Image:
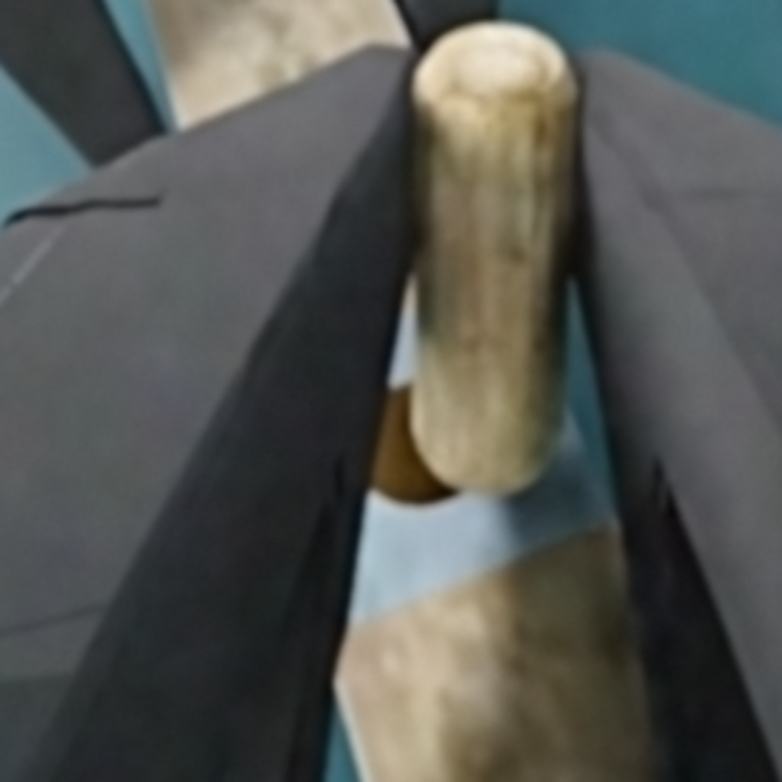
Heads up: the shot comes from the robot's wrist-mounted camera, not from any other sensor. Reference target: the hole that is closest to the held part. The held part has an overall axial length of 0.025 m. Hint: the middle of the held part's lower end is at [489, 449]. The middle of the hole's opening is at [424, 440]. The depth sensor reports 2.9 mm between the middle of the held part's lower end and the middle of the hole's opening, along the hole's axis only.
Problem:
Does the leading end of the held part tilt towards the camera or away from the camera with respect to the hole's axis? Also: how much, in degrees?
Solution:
towards, 11.6°

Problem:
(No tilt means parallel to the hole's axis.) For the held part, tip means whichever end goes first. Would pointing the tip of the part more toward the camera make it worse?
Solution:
Yes

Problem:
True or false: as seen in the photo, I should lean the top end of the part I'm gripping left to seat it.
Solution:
True

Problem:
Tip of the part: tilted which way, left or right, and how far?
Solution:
8.3° to the left

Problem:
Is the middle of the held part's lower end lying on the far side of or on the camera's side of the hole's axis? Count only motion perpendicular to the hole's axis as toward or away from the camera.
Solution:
camera's side

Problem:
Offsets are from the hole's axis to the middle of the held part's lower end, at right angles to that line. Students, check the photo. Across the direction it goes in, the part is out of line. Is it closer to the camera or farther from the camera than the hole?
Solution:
Closer
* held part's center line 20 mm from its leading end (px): [494, 143]
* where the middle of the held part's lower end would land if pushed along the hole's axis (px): [494, 479]
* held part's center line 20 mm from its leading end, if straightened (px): [449, 211]
